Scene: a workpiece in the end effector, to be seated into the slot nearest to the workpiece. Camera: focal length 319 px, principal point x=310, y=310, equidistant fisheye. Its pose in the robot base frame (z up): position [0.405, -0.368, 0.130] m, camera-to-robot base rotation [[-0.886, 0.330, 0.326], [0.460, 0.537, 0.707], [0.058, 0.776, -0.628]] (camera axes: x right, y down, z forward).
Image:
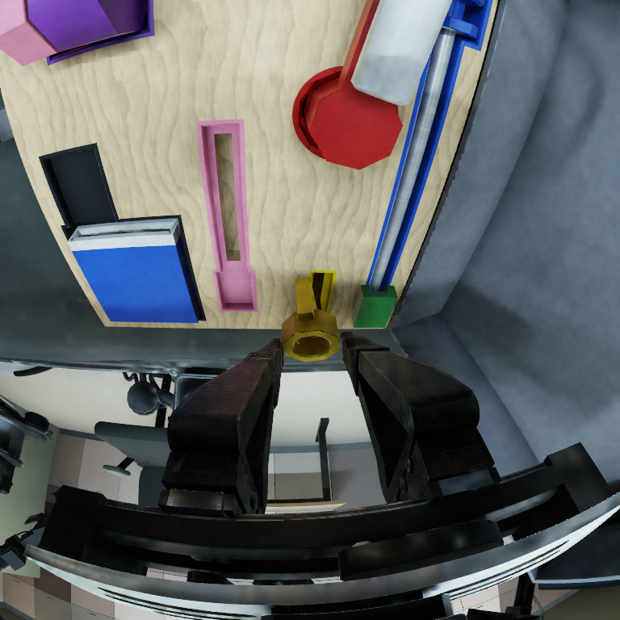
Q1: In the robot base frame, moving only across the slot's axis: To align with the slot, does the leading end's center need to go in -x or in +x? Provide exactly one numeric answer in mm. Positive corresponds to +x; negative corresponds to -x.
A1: -4.7
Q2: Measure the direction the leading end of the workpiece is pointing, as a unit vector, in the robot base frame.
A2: [0.00, 0.00, -1.00]
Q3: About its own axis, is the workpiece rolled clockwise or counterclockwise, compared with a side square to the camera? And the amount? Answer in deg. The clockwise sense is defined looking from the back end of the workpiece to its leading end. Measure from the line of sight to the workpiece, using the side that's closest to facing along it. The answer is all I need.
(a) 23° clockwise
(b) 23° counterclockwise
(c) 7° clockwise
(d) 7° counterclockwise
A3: d
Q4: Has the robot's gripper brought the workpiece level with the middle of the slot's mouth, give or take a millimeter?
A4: Yes
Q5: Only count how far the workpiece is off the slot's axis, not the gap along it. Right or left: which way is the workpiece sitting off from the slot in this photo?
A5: left
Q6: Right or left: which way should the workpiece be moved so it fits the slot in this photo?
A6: right
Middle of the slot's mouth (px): x=318, y=300
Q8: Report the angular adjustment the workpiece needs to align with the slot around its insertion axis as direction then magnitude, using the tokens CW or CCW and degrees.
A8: CW 14
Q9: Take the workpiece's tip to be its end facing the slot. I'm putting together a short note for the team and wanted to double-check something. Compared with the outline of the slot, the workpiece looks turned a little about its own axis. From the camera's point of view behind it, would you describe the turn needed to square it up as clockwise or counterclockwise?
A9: Clockwise
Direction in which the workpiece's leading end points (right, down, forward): [-0.05, -0.78, 0.63]
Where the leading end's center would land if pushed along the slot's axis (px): x=308, y=300
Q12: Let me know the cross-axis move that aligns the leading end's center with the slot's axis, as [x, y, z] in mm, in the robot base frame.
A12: [-4.7, 2.5, 0.0]
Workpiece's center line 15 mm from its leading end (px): x=310, y=324
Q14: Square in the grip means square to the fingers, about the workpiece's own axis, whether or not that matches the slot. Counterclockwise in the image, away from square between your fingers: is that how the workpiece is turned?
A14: Yes
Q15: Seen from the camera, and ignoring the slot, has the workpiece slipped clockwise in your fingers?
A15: No
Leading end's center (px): x=308, y=301
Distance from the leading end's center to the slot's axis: 5.3 mm
